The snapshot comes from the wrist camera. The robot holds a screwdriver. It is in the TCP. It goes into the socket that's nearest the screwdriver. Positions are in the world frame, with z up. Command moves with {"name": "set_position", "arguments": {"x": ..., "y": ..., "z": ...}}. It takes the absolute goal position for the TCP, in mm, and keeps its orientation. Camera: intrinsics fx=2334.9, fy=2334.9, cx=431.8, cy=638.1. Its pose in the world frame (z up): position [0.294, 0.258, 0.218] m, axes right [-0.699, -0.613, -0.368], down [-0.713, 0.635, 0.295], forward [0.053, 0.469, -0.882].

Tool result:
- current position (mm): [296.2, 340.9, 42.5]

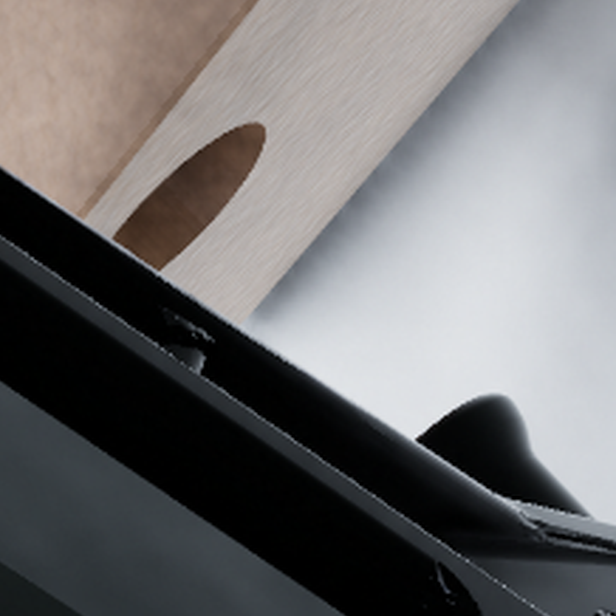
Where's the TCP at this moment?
[296.2, 340.9, 42.5]
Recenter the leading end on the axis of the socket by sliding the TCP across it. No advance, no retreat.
{"name": "set_position", "arguments": {"x": 296.2, "y": 338.1, "z": 47.3}}
